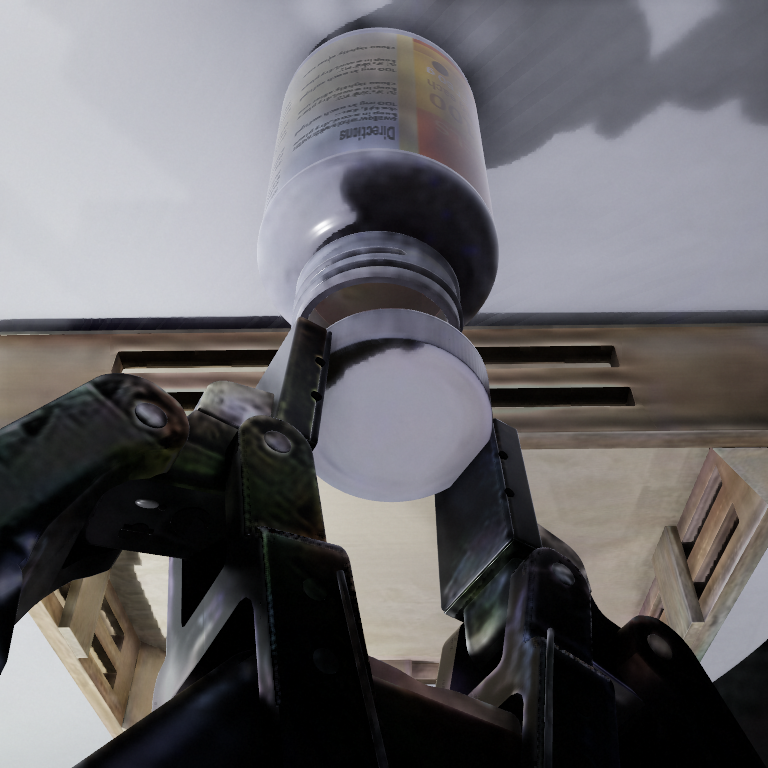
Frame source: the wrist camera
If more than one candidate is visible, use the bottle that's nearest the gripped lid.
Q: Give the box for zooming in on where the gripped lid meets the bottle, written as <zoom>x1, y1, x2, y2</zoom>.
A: <zoom>170, 180, 550, 560</zoom>
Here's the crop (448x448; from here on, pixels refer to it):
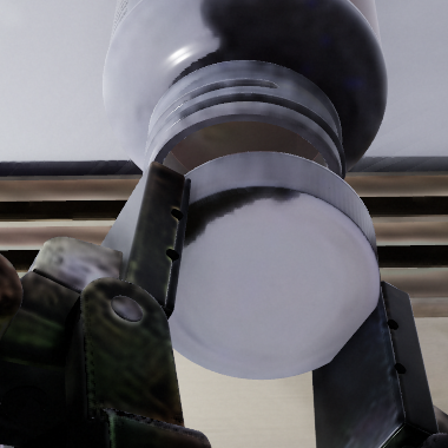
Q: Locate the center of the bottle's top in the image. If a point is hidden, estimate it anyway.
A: (244, 189)
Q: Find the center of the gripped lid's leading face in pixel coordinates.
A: (260, 252)
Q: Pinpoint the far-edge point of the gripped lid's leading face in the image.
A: (260, 342)
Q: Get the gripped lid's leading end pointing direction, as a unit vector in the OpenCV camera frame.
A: [0.01, -0.54, 0.84]
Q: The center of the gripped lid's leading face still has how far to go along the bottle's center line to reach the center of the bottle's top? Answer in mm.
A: 11.4 mm
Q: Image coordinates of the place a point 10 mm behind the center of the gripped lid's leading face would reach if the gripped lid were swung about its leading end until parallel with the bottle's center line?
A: (261, 296)
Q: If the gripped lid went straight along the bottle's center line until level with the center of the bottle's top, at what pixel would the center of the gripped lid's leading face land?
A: (260, 206)
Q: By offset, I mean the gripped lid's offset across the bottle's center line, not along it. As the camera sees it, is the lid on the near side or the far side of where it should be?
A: the far side
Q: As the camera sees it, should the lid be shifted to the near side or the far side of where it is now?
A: the near side
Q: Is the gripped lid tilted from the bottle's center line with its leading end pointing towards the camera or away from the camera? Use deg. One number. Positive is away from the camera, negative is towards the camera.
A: 13
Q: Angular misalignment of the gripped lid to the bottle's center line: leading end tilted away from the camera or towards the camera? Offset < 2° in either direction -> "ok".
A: Away
